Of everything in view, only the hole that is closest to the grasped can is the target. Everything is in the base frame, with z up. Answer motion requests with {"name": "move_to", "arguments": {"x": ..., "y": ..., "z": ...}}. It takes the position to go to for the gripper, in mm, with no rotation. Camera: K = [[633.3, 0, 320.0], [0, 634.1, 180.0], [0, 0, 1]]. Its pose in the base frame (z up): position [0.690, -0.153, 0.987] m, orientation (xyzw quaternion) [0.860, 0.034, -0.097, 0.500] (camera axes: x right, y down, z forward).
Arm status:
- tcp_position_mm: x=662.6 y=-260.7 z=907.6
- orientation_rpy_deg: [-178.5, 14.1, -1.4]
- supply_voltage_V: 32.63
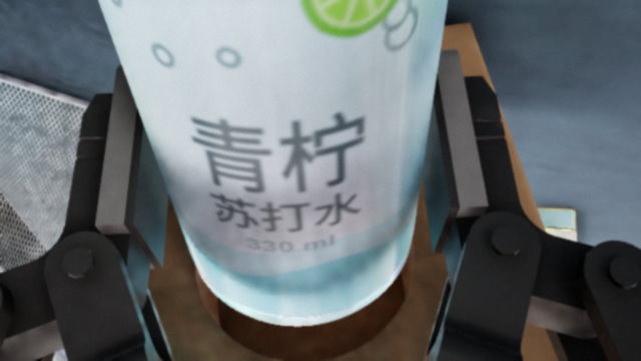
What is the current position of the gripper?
x=662.6 y=-260.7 z=907.6
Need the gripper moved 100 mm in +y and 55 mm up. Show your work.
Now at x=662.6 y=-260.7 z=907.6
Move by x=0.0 y=100.0 z=55.0
x: 662.6 + 0.0 = 662.6
y: -260.7 + 100.0 = -160.7
z: 907.6 + 55.0 = 962.6
Answer: {"name": "move_to", "arguments": {"x": 662.6, "y": -160.7, "z": 962.6}}
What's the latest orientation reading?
[-178.5, 14.1, -1.4]
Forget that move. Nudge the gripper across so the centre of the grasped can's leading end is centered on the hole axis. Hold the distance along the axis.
{"name": "move_to", "arguments": {"x": 663.7, "y": -260.7, "z": 911.1}}
